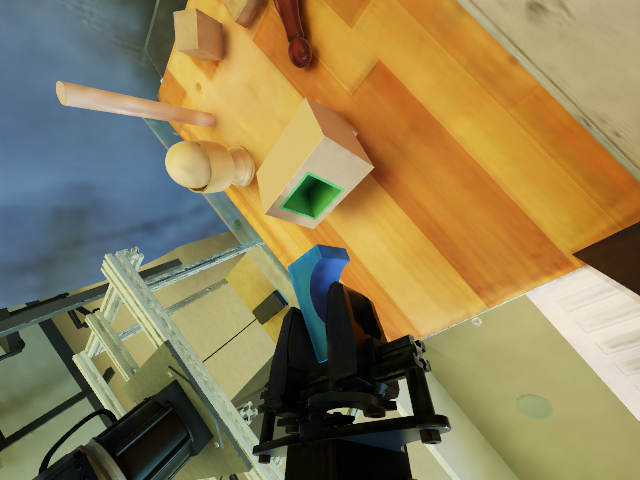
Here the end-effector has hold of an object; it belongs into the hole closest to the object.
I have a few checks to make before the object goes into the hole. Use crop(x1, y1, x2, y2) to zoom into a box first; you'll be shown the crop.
crop(210, 130, 390, 310)
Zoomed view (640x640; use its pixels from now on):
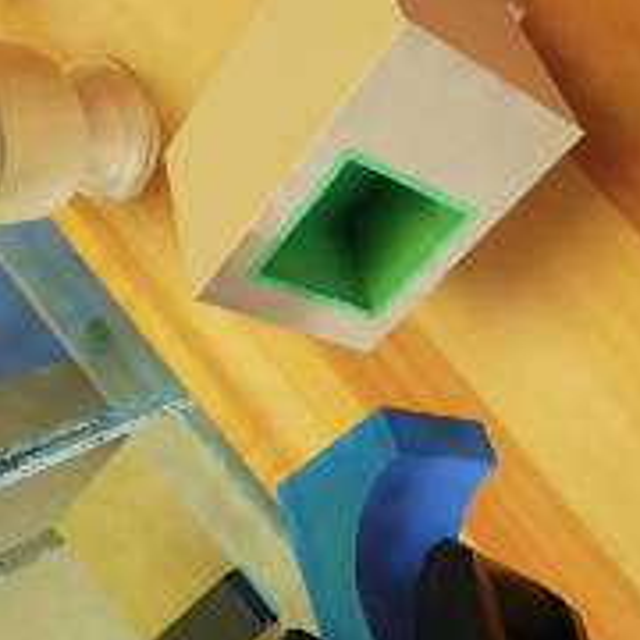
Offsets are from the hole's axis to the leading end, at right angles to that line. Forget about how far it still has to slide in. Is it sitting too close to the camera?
No
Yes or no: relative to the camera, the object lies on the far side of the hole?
Yes
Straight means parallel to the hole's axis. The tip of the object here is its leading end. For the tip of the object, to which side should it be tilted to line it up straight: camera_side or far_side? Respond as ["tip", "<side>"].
["tip", "far_side"]
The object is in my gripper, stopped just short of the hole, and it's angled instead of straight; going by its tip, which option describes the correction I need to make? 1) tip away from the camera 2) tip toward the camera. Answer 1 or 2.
1
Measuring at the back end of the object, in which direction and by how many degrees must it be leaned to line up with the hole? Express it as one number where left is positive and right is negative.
+3°
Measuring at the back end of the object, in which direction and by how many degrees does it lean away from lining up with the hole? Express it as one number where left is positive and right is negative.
-3°
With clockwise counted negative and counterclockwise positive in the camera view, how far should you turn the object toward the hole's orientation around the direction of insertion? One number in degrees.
+4°
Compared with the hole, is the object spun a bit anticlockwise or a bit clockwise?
clockwise
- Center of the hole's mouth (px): (363,243)
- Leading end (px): (379,451)
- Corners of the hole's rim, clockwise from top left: (349,158), (467,214), (374,313), (257,273)
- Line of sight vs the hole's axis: 46°
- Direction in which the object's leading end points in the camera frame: [-0.33, -0.84, 0.43]
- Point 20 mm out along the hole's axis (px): (389,319)
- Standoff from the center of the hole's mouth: 37.0 mm
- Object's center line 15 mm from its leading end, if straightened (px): (400,521)
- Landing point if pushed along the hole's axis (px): (335,306)
